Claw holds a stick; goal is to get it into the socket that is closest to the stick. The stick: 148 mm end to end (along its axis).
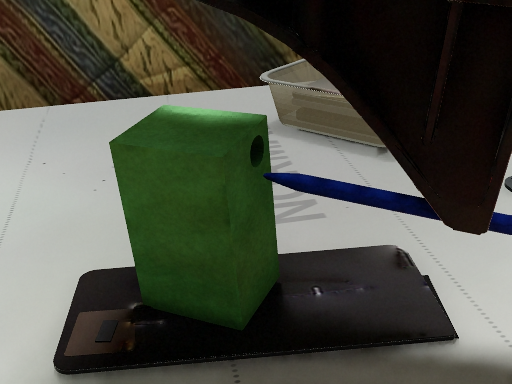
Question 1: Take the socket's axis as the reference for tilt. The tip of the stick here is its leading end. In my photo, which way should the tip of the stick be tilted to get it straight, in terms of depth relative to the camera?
Away from the camera
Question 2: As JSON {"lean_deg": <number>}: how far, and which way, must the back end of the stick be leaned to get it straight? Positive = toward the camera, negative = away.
{"lean_deg": 9.6}
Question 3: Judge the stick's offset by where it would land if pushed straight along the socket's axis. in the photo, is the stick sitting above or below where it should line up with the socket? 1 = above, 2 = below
2
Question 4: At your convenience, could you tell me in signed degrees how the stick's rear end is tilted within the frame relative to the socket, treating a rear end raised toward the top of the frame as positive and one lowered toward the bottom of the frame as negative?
-3.4°
